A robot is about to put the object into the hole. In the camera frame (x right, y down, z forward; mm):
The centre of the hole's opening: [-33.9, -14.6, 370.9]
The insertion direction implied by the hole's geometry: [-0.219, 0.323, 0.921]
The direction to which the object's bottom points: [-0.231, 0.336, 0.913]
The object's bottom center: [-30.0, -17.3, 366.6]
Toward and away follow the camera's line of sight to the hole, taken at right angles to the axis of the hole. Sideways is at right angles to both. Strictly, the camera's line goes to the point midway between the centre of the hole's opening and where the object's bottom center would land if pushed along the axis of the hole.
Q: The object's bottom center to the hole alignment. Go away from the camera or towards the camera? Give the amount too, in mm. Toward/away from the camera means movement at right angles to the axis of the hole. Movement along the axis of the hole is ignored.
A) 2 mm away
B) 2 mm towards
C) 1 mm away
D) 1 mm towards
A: B
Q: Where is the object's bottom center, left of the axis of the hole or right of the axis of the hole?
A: right
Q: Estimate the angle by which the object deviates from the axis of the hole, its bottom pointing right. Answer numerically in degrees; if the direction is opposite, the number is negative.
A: 0
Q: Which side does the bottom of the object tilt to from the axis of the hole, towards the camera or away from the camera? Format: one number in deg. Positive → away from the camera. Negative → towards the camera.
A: -1
